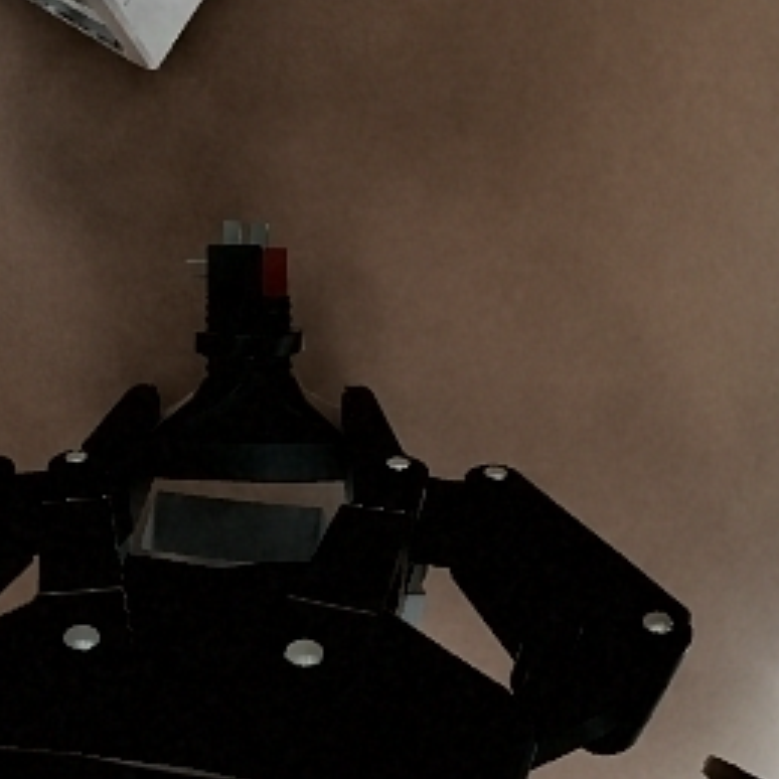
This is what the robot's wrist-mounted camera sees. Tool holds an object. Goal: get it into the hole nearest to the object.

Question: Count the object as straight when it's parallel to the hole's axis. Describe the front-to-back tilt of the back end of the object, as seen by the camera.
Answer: Leaning away from the camera
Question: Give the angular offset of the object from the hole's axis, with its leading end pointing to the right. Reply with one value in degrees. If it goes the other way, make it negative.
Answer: 8
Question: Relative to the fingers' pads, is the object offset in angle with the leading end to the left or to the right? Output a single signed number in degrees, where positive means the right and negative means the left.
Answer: 0
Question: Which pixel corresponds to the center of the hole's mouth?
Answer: [240, 528]
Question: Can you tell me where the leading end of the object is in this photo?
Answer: [250, 460]
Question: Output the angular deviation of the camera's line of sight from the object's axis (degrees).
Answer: 71
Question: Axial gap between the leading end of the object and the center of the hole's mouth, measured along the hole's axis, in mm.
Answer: 22 mm
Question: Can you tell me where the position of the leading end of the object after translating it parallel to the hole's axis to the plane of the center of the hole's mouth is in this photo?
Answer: [240, 528]
